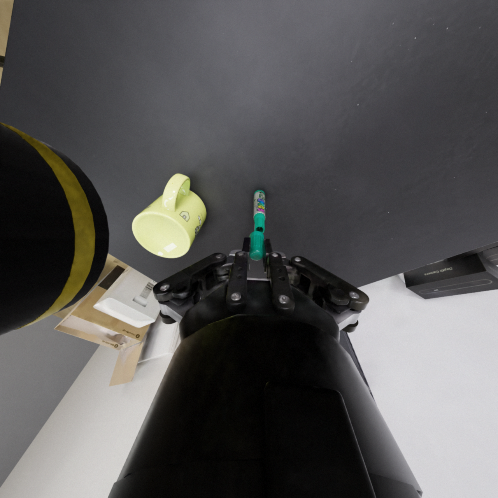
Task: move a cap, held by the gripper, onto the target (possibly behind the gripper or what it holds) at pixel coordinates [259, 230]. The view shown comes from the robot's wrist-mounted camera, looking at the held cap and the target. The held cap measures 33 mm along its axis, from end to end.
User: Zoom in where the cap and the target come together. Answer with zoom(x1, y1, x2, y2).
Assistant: zoom(210, 200, 310, 300)
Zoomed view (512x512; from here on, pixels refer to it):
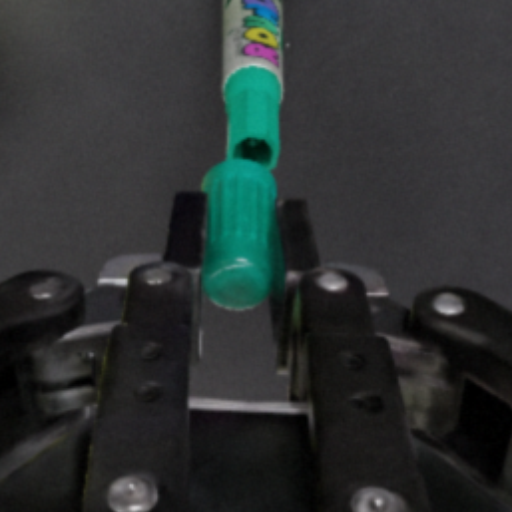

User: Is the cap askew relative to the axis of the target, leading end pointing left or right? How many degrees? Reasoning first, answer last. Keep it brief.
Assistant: Leading end at (238, 189)
30 mm back along its center line: (236, 279)
If it were straight, that would be at (236, 275)
The difference has a component of 0.1 px left
At about 4.99 px/mm, that's 0.1 / 4.99 = 0.0 mm
Its back end leans asin(0.0 / 30) = 0° that way
=> 0°

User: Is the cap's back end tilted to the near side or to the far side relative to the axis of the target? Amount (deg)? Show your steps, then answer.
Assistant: If it were straight, the cap would be seen about 35° from end-on
It's seen about 37° from end-on
Its back end leans 37 - 35 = 2° to the far side, so its leading end points to the near side
=> 2° to the far side
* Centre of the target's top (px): (252, 155)
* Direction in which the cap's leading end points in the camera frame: [0.05, -0.66, 0.75]
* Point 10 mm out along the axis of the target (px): (252, 178)
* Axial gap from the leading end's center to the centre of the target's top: 13.7 mm
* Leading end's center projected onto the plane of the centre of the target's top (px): (239, 156)
